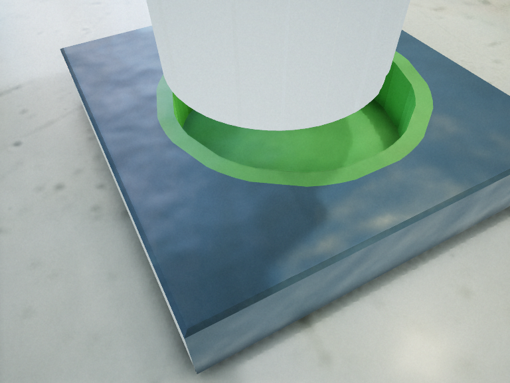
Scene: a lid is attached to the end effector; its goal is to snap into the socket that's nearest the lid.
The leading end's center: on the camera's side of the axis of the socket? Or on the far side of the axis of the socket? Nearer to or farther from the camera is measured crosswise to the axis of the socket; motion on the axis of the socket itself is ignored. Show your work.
Leading end at [274, 61], socket at [291, 86]
Gap along the axis ≈ 3.1 mm
Pushed straight in, it lands at [274, 71]
Its miss has a component of 14.7 px away from the camera
Scale that way ≈ 2.14 px/mm
Offset = 14.7 / 2.14 = 6.9 mm
Answer: far side
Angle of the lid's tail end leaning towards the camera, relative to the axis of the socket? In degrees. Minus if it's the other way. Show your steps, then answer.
If it were straight, the lid would be seen about 59° from end-on
It's seen about 58° from end-on
Its tail end leans 59 - 58 = 1° towards the camera, so its leading end points away from the camera
Answer: 1
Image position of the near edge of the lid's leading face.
[270, 134]
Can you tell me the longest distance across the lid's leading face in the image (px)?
221
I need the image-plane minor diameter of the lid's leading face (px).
123
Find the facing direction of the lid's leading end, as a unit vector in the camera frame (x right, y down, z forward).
[0.01, 0.66, 0.75]
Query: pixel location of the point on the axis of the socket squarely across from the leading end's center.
[292, 76]
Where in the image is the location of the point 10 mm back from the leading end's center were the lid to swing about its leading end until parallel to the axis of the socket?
[275, 24]
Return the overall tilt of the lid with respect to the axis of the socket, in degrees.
1
